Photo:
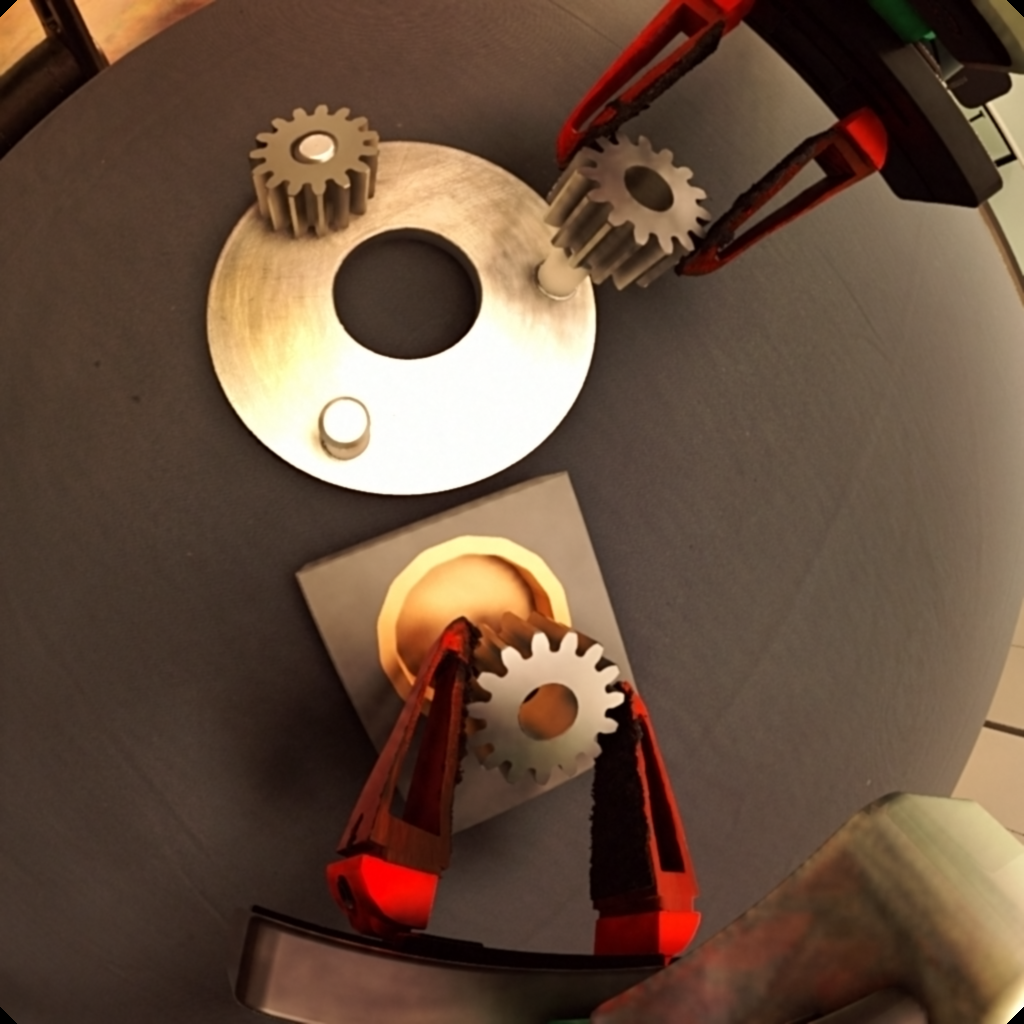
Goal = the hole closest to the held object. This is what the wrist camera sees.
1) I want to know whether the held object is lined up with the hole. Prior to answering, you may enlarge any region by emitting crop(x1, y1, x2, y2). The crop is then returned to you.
crop(260, 490, 640, 870)
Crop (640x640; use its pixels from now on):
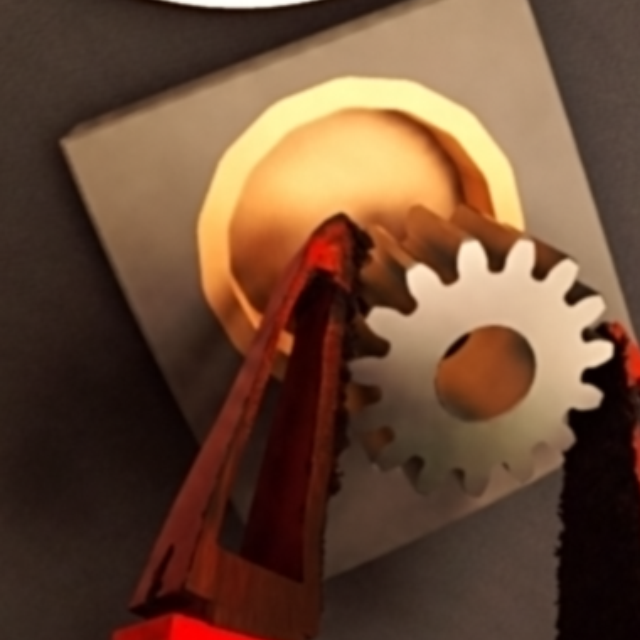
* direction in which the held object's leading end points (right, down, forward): [-0.30, 0.00, 0.95]
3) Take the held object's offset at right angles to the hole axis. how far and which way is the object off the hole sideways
10.6 mm right
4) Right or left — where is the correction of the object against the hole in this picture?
Left
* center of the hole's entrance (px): (367, 245)
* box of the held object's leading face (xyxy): [311, 203, 544, 429]
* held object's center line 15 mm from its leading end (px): (462, 351)
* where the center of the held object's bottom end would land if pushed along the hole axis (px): (428, 316)
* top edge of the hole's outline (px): (366, 105)
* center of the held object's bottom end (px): (432, 321)
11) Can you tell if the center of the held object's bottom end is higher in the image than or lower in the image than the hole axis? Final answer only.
lower
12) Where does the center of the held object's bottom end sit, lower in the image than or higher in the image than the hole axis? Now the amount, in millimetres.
13.9 mm lower
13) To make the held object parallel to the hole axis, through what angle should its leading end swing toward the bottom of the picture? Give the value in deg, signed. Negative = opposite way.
0.4
